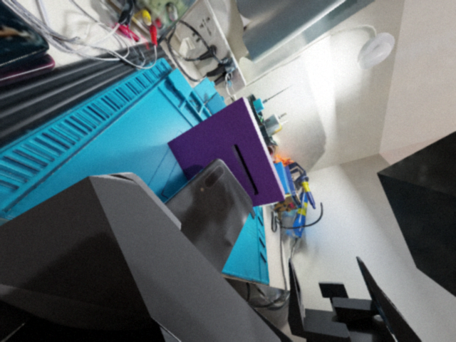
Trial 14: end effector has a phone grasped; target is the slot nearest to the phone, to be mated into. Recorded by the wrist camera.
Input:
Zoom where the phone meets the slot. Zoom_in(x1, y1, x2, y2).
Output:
zoom_in(140, 120, 300, 280)
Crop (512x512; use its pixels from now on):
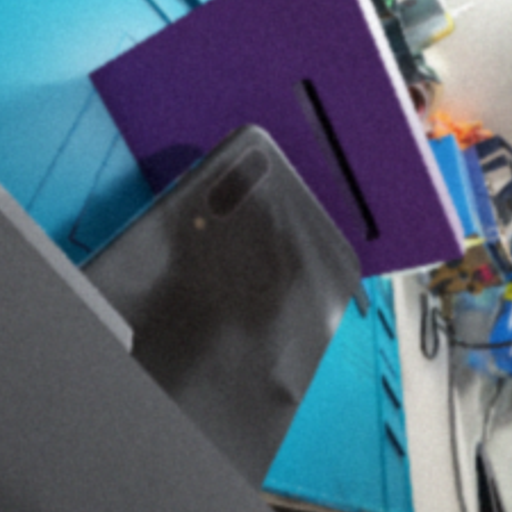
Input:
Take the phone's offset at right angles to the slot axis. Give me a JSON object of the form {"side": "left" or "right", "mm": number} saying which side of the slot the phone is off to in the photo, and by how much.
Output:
{"side": "left", "mm": 6.0}
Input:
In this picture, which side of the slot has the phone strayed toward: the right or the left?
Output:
It has strayed toward the left.
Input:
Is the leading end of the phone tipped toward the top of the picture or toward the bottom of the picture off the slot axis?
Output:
Up
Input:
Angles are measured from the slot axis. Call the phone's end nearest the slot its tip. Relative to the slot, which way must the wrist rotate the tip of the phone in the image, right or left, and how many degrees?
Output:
Left, 9 degrees
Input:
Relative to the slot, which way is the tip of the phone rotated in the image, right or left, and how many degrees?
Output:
Right, 9 degrees
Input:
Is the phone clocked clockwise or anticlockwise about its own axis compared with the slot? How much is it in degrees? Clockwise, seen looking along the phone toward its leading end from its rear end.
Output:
8 deg anticlockwise
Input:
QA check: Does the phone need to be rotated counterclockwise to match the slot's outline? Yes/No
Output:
No
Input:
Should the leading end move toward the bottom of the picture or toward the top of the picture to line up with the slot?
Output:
Up
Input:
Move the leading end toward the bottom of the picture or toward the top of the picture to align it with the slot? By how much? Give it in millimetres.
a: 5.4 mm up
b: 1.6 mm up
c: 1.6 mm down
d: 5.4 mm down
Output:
a
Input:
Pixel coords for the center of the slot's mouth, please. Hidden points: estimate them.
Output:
(337, 163)
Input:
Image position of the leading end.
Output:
(307, 196)
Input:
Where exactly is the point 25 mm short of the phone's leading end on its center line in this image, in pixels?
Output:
(276, 239)
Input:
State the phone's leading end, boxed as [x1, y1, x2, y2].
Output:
[251, 126, 359, 260]
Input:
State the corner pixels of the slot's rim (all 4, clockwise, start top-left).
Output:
(290, 84), (309, 75), (382, 237), (363, 242)
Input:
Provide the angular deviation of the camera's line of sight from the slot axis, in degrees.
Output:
25
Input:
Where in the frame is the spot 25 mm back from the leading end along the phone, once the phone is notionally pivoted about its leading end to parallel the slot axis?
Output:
(286, 227)
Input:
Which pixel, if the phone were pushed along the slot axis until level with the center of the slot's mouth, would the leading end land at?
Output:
(323, 173)
